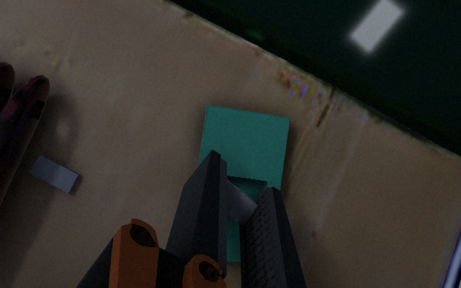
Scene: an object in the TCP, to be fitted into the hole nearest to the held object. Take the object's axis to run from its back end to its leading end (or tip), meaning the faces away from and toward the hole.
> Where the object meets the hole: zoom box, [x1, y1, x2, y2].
[150, 140, 290, 280]
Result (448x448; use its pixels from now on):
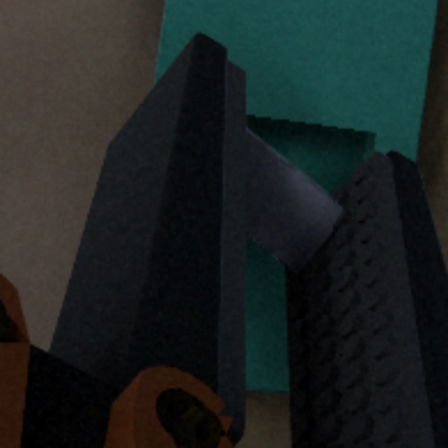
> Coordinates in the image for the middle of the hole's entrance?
[300, 160]
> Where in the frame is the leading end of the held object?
[242, 173]
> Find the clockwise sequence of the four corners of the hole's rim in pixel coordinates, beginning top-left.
[235, 113], [376, 132], [365, 206], [224, 187]
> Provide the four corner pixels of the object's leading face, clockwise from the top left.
[209, 97], [322, 187], [275, 247], [160, 157]
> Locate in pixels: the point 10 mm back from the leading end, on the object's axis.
[261, 193]
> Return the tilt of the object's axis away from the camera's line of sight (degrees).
20°
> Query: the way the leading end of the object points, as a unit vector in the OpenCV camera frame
[-0.24, -0.15, 0.96]
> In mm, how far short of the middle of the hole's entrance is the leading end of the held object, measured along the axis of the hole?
Hard to tell from nearly end-on: roughly 9 to 31 mm. A look from the side would help.
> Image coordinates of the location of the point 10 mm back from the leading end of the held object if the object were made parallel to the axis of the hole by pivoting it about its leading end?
[250, 180]
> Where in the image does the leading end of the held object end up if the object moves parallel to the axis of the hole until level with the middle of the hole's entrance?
[229, 160]
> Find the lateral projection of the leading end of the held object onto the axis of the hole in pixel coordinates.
[321, 172]
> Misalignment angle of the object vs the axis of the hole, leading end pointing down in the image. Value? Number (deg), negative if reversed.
-10
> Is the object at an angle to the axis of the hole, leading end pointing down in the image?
no
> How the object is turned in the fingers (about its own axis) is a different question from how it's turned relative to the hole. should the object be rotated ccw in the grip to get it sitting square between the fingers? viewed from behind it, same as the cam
yes
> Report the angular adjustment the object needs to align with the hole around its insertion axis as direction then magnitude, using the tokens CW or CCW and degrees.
CCW 31
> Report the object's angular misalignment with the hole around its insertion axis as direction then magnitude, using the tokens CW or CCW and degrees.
CW 31
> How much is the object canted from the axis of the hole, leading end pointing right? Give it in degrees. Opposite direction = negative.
-8
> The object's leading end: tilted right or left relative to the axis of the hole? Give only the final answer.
left
